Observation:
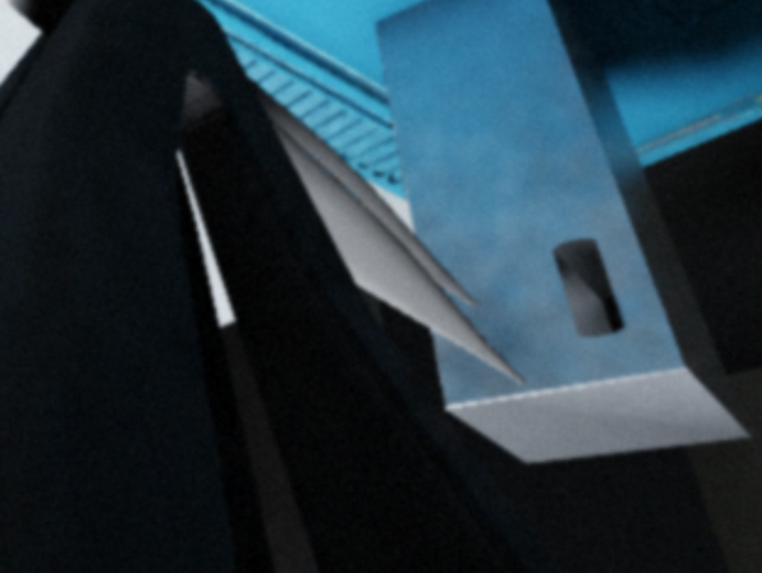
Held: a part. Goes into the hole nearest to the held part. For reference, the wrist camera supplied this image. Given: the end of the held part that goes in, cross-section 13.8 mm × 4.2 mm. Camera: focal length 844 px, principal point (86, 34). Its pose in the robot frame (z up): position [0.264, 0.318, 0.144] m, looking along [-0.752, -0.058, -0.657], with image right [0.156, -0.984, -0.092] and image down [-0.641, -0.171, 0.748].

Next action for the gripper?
Twist the part 18° clockwise, as seen from its tail end. Move the part 13 mm right and 10 mm up in the image. Then push it straight in.
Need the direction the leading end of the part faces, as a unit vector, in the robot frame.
[-0.62, -0.78, -0.01]
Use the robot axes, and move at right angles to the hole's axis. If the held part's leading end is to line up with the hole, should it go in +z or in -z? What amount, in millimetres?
-z, 12 mm
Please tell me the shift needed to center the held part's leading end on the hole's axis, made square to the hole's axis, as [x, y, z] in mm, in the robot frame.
[9.0, -7.1, -11.6]
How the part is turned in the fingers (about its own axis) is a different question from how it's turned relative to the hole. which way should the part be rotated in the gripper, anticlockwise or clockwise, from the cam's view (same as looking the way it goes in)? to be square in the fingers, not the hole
clockwise
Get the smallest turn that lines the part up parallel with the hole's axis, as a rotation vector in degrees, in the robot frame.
[0, 0, 0]
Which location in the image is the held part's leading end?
(501, 344)
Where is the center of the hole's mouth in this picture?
(586, 286)
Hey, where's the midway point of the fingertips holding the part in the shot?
(132, 16)
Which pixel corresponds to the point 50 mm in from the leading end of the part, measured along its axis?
(332, 208)
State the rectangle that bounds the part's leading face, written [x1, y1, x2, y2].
[476, 305, 528, 386]
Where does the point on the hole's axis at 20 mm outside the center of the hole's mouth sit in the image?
(537, 236)
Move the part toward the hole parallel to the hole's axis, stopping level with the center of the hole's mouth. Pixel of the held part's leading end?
(533, 370)
